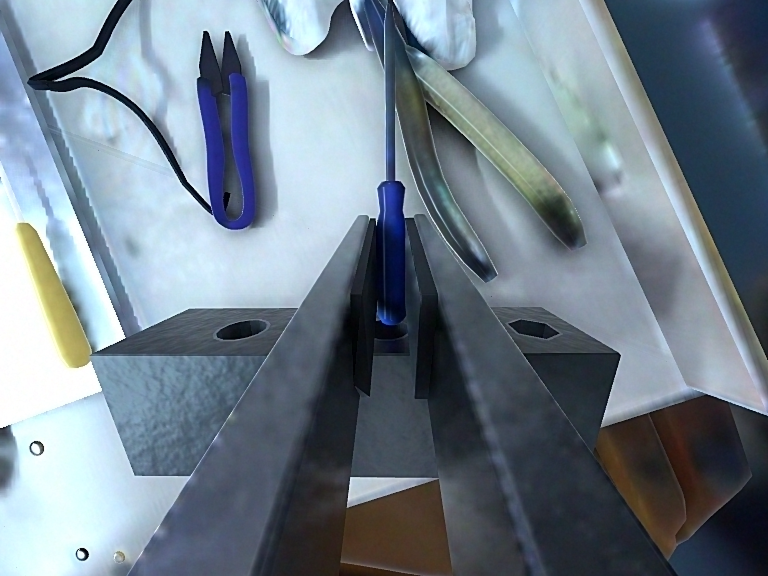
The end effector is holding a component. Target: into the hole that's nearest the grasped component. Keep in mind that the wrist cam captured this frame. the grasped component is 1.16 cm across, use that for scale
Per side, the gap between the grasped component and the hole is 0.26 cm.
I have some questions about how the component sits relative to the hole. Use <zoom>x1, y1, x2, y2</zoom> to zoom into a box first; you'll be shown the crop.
<zoom>300, 210, 460, 370</zoom>
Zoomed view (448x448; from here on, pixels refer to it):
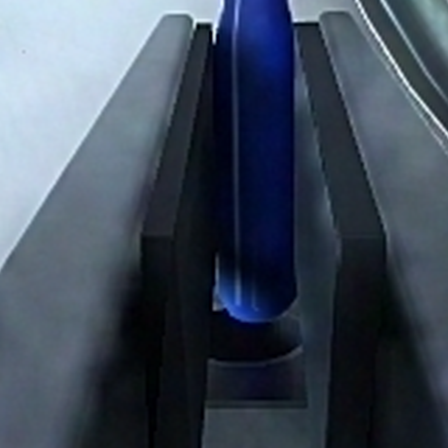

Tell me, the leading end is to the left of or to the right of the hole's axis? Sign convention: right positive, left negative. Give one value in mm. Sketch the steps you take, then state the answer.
Leading end at x=257, y=310, hole at x=241, y=332
Gap along the axis ≈ 0.8 mm
Pushed straight in, it lands at x=257, y=315
Its miss has a component of 16.2 px right
Scale that way ≈ 7.37 px/mm
Offset = 16.2 / 7.37 = 2.2 mm
Answer: +2.2

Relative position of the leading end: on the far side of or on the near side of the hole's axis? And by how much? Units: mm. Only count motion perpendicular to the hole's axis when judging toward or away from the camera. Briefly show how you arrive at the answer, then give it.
Leading end at x=257, y=310, hole at x=241, y=332
Gap along the axis ≈ 0.8 mm
Pushed straight in, it lands at x=257, y=315
Its miss has a component of 16.7 px to the far side
Scale that way ≈ 3.11 px/mm
Offset = 16.7 / 3.11 = 5.4 mm
Answer: 5.4 mm to the far side

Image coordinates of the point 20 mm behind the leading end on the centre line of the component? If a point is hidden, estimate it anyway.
x=257, y=170

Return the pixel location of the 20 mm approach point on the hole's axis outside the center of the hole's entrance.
x=240, y=185

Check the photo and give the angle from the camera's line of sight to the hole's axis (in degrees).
65

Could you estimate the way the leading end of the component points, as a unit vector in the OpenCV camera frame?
[0.01, 0.96, 0.29]

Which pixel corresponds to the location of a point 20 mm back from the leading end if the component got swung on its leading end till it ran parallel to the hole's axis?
x=257, y=169
